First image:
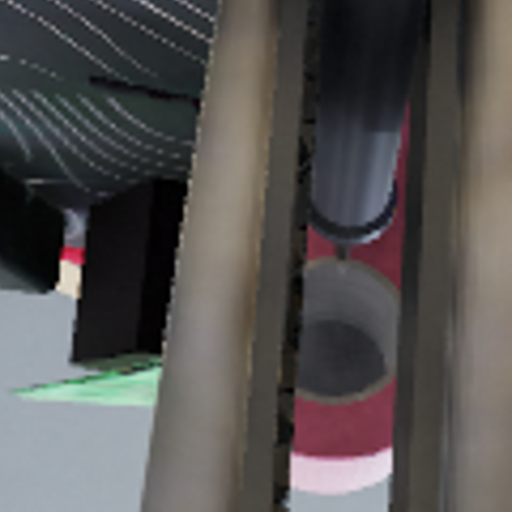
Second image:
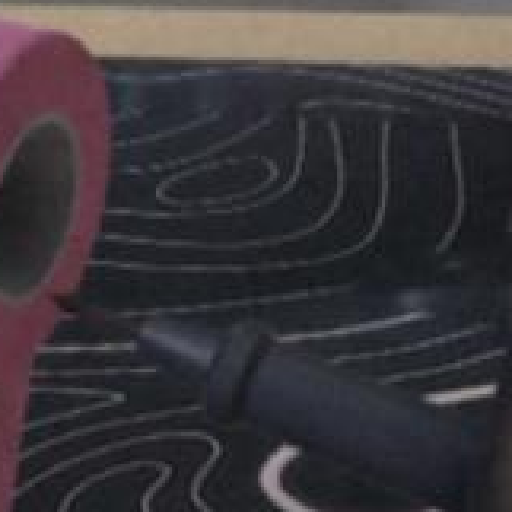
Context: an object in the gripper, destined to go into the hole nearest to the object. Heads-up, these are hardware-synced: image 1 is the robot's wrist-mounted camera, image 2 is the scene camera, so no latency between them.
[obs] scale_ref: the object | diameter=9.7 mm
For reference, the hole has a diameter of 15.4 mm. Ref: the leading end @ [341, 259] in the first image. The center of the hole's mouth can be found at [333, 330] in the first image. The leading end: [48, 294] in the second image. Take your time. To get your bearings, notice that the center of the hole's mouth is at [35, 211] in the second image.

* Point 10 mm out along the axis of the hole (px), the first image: [334, 314]
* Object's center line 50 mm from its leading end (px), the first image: [365, 60]
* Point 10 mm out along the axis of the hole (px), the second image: [138, 238]
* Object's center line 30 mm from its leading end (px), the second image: [359, 424]
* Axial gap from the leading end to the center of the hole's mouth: 1.3 mm
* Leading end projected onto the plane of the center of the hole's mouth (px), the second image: [36, 290]
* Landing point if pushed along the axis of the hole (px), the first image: [341, 261]

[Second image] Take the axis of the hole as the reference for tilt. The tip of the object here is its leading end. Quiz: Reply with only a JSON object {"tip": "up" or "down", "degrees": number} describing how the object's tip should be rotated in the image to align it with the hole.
{"tip": "down", "degrees": 5.9}

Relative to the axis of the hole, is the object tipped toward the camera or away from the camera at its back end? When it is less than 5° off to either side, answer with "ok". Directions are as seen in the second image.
ok

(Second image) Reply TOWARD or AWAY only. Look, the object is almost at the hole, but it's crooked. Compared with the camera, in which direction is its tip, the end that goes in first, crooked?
TOWARD

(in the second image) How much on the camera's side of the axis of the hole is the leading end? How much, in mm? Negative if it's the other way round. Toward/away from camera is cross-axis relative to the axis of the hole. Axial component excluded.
-4.6

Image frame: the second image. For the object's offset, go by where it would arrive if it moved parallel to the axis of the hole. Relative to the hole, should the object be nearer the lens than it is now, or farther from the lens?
Nearer

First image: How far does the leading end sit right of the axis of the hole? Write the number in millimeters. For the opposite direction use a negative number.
+0.8

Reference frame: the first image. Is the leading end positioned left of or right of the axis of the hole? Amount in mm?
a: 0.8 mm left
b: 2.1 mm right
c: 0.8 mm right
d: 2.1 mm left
c

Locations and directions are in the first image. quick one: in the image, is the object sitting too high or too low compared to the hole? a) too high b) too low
a
